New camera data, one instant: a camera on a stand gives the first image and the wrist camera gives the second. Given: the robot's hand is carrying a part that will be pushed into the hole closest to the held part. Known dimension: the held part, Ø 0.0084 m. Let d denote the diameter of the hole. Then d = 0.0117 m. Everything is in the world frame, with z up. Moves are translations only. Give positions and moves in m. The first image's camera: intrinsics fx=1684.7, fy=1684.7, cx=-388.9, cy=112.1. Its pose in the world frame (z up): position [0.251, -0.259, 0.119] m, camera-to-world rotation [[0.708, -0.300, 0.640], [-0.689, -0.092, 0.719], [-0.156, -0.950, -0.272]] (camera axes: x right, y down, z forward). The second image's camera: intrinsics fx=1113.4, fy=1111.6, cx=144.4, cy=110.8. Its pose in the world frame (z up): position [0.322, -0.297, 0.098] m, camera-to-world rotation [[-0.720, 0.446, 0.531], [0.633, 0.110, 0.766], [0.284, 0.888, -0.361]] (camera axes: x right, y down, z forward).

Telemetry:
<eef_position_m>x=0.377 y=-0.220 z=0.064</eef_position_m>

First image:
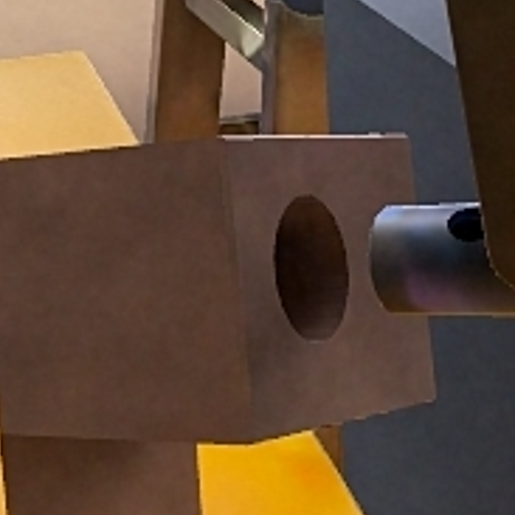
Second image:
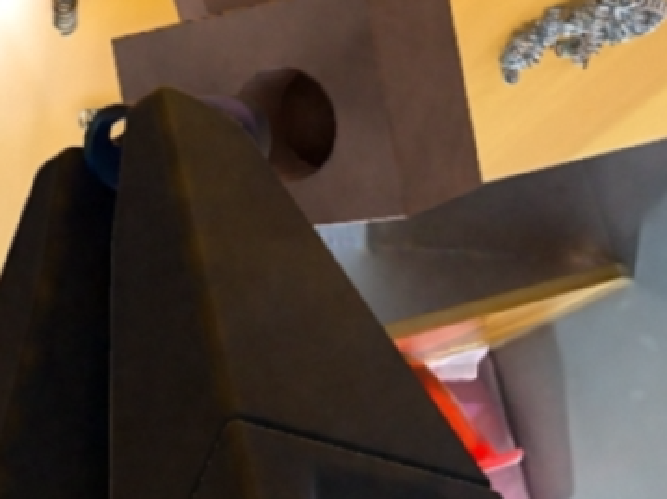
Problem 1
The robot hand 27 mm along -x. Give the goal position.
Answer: x=0.350 y=-0.220 z=0.064
